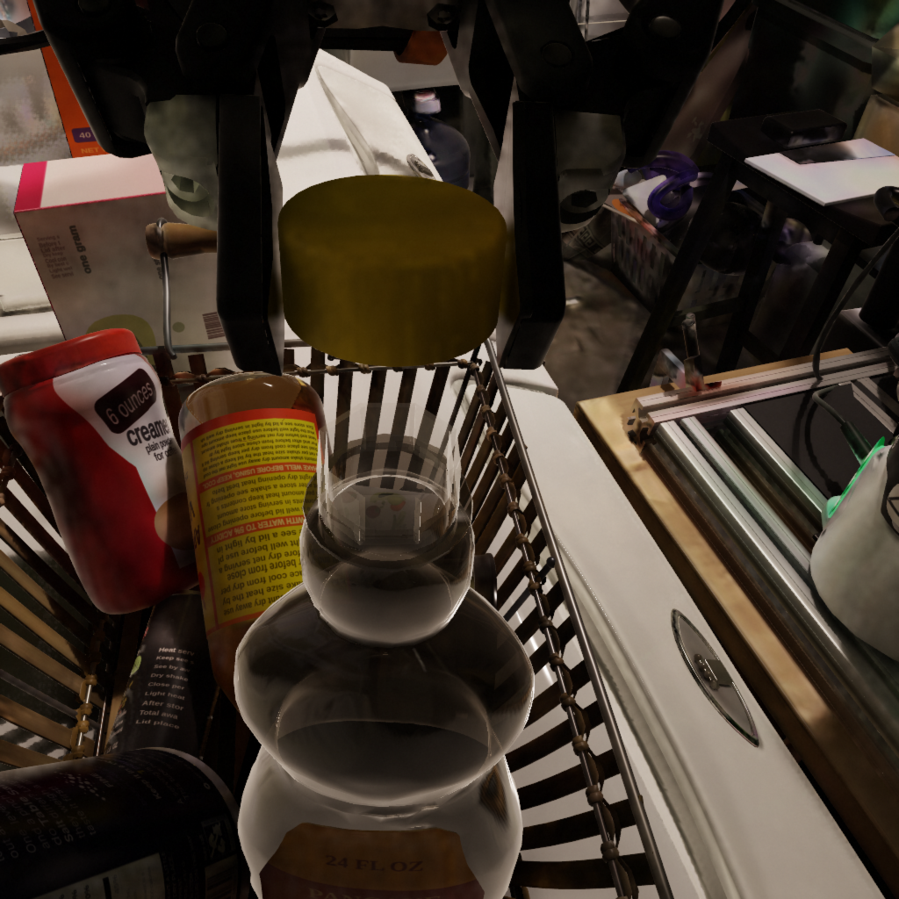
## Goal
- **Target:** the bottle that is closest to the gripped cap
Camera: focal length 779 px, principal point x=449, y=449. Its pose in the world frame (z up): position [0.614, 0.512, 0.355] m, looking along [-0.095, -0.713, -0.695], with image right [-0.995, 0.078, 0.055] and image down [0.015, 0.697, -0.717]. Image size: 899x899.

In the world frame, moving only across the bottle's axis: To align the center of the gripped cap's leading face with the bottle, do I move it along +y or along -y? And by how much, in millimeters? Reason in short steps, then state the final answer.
Move right ≈ -0.4 mm, along [-1.00, 0.03, 0.00]
Move to the far side ≈ 1.6 mm, along [-0.03, -1.00, 0.00]
y: -0.4 × 0.03 + 1.6 × -1.0 = -1.6 mm
=> 1.6 mm -y
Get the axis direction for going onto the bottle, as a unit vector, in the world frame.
[0.00, 0.00, -1.00]
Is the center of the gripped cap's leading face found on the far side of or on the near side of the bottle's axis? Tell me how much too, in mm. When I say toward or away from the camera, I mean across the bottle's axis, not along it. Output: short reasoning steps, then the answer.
Bottom at x=392, y=309, bottle at x=389, y=448
Gap along the axis ≈ 32.8 mm
Pushed straight on, it lands at x=391, y=453
Its miss has a component of 5.7 px to the near side
Scale that way ≈ 3.65 px/mm
Offset = 5.7 / 3.65 = 1.6 mm
=> 1.6 mm to the near side
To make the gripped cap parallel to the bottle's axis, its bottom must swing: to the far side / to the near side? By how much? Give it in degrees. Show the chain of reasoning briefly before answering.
Bottom at x=392, y=309
10 mm back along its center line: x=392, y=251
If it were straight, that would be at x=392, y=254
The difference has a component of 2.9 px to the far side
At about 3.37 px/mm, that's 2.9 / 3.37 = 0.9 mm
Its top leans asin(0.9 / 10) = 5° that way, so its bottom points to the near side
=> 5° to the far side
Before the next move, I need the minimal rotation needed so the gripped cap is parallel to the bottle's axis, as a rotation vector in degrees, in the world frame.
[-5, 1, 0]
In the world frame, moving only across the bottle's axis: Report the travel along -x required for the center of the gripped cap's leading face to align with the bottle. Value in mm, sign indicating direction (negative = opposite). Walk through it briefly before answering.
Move right ≈ -0.4 mm, along [-1.00, 0.03, 0.00]
Move to the far side ≈ 1.6 mm, along [-0.03, -1.00, 0.00]
x: -0.4 × -1.0 + 1.6 × -0.03 = 0.4 mm
=> -0.4
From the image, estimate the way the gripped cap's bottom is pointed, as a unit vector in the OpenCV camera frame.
[-0.06, 0.77, 0.63]
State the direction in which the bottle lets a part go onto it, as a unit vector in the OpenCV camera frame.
[-0.06, 0.72, 0.70]
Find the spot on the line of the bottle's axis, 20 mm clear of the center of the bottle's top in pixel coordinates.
x=389, y=365
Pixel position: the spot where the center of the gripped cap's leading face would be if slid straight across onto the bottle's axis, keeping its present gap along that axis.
x=389, y=303
